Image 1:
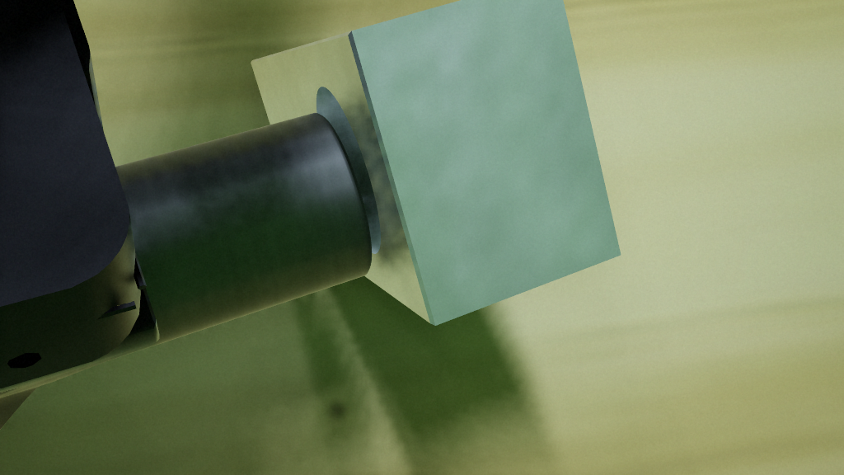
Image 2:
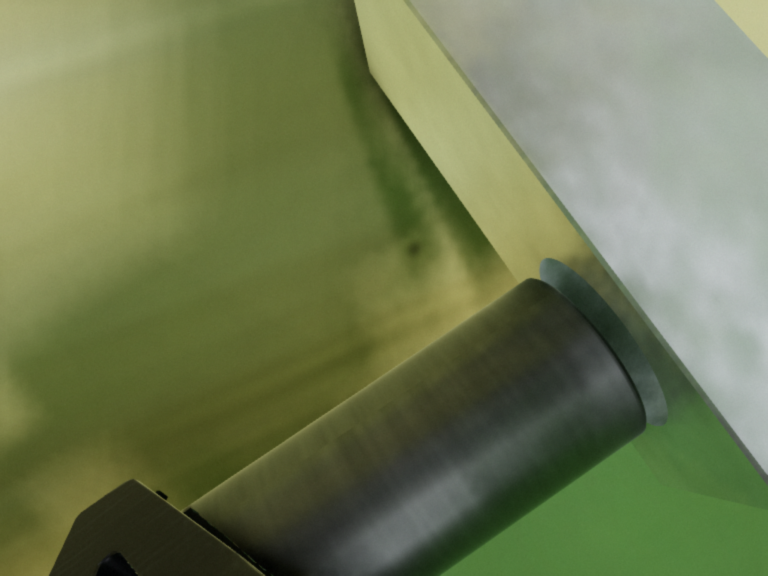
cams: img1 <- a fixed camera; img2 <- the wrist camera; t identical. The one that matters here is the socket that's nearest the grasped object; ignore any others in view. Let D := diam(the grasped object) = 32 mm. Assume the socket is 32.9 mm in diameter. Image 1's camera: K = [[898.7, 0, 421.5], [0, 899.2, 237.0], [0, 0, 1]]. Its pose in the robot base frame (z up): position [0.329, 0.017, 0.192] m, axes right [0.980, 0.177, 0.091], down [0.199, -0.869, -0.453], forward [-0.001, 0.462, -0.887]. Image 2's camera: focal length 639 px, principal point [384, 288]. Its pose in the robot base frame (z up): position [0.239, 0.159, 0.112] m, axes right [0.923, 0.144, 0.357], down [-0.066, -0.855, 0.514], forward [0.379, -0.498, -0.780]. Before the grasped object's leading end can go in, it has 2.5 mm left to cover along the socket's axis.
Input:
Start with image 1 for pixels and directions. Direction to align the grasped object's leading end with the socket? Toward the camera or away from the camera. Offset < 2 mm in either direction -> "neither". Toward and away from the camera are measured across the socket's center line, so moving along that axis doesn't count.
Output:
neither

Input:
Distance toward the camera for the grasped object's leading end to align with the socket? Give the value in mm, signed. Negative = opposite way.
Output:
0.3

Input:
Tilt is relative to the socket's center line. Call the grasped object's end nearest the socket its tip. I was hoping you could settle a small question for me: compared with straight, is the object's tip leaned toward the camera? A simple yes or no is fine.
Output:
No

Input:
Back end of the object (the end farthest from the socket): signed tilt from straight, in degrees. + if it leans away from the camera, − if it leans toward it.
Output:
-2°

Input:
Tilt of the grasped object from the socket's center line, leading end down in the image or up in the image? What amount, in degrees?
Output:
Down, 1 degree

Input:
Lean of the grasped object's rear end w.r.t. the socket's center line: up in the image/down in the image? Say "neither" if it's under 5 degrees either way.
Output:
neither

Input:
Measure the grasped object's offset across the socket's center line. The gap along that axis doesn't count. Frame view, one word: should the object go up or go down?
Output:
up
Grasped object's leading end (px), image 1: [340, 194]
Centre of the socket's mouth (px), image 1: [347, 171]
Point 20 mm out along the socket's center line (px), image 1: [245, 204]
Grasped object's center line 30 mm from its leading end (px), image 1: [184, 241]
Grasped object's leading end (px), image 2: [582, 353]
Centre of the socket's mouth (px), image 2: [598, 341]
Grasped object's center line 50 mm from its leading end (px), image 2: [340, 519]
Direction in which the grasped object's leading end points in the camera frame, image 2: [0.83, -0.55, 0.07]
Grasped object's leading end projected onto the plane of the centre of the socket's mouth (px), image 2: [594, 345]
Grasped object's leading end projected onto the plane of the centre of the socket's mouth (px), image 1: [353, 190]

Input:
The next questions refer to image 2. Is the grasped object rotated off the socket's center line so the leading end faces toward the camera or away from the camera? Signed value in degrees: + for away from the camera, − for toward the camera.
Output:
2

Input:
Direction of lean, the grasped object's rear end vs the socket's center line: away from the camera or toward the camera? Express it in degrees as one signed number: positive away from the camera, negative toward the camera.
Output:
-2
